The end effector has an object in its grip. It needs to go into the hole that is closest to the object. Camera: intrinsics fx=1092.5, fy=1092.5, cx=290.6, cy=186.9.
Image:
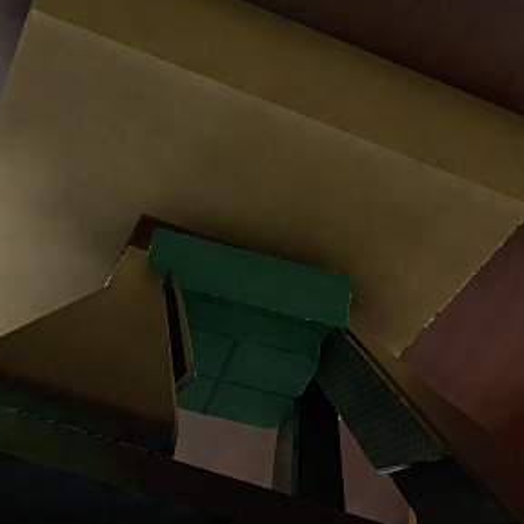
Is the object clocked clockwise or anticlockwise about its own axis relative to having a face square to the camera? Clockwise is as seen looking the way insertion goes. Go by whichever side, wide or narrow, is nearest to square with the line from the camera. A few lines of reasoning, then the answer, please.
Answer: Across its leading end, its midline runs from (139, 280) to (324, 327)
Square to the camera, that would run from (138, 286) to (327, 321)
So it's rolled about 7° clockwise
So: Clockwise

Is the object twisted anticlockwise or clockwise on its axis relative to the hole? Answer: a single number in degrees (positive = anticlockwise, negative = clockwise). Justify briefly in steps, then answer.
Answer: Across its leading end, its midline runs from (139, 280) to (324, 327)
Matched to the hole, that would run from (142, 274) to (320, 333)
So it's rolled about 8° anticlockwise
So: 8

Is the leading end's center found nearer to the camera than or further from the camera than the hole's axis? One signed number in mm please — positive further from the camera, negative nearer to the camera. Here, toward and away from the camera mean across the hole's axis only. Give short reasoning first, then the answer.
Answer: Leading end at (233, 304), hole at (211, 313)
Gap along the axis ≈ 2.0 mm
Pushed straight in, it lands at (234, 294)
Its miss has a component of 22.6 px nearer to the camera
Scale that way ≈ 3.63 px/mm
Offset = 22.6 / 3.63 = 6.2 mm
So: -6.2

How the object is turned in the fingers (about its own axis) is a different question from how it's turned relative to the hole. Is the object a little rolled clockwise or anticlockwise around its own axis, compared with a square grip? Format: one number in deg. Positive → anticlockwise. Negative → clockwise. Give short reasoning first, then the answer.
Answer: Across its leading end, its midline runs from (139, 280) to (324, 327)
Square in the fingers, that would run from (143, 273) to (319, 333)
So it's rolled about 8° anticlockwise
So: 8

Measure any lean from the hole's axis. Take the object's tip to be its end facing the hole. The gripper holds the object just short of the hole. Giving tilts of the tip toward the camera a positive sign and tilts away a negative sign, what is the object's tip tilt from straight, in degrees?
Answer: +5°

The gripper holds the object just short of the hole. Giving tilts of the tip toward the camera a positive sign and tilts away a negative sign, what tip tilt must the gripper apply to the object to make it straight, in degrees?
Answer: -5°

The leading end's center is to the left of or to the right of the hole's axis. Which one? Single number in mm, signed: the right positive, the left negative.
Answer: 3.3

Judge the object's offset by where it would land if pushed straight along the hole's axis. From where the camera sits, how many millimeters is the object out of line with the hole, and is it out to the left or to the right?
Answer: 3.3 mm, to the right

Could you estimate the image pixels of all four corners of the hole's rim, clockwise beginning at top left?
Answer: (141, 212), (356, 290), (269, 397), (79, 335)

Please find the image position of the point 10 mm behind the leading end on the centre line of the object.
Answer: (223, 357)

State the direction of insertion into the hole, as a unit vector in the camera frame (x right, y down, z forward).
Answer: [0.11, -0.72, 0.69]

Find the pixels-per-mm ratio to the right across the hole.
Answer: 5.9

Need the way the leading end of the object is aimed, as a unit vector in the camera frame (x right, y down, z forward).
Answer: [0.13, -0.77, 0.63]
